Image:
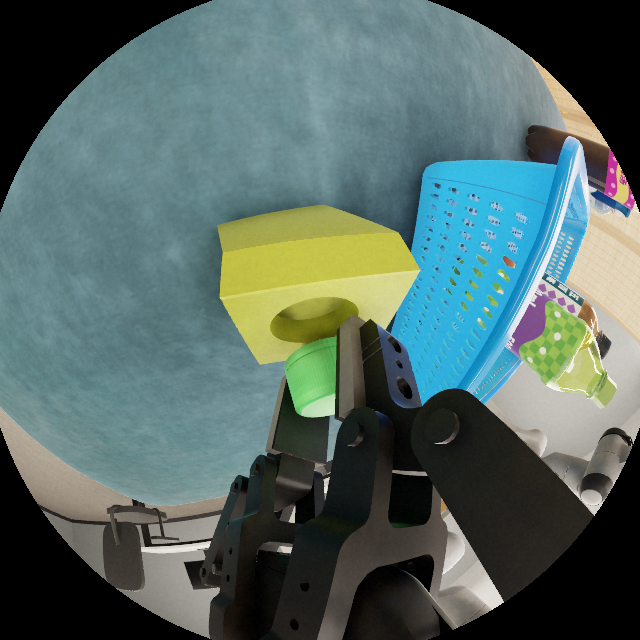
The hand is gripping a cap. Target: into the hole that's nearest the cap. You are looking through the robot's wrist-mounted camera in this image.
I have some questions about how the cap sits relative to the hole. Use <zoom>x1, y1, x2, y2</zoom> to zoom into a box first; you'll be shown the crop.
<zoom>230, 290, 390, 450</zoom>
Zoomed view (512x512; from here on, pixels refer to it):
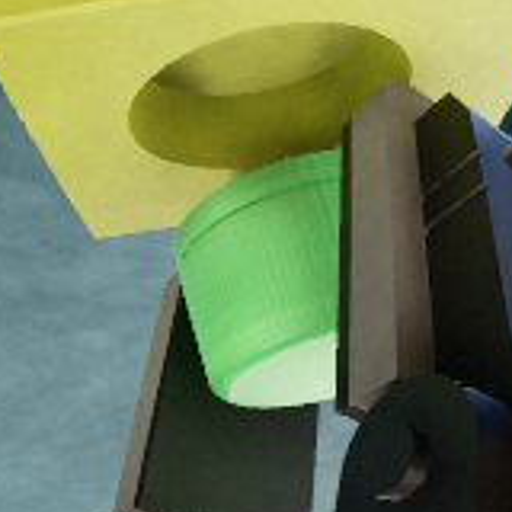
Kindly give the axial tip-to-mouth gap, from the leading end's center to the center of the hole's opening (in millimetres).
10.4
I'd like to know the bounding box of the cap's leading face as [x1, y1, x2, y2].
[174, 147, 421, 282]
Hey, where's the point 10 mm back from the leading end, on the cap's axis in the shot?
[323, 298]
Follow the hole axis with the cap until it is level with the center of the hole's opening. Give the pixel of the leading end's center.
[283, 146]
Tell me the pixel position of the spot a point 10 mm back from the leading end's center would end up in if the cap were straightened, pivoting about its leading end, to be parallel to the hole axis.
[318, 303]
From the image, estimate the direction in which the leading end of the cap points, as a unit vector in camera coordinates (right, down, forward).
[-0.25, -0.76, 0.59]
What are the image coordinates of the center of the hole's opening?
[272, 106]
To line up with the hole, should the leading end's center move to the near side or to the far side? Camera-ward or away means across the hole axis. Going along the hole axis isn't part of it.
near side
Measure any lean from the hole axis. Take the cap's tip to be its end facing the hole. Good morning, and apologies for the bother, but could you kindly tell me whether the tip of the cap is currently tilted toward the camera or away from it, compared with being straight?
Away
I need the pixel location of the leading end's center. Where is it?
[300, 223]
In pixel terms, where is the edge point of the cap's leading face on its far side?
[312, 272]
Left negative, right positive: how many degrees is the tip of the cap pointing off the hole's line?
-4°
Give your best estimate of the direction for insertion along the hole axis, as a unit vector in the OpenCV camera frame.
[-0.20, -0.86, 0.47]
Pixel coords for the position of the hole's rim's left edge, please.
[132, 137]
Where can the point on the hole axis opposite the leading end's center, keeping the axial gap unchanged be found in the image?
[291, 192]
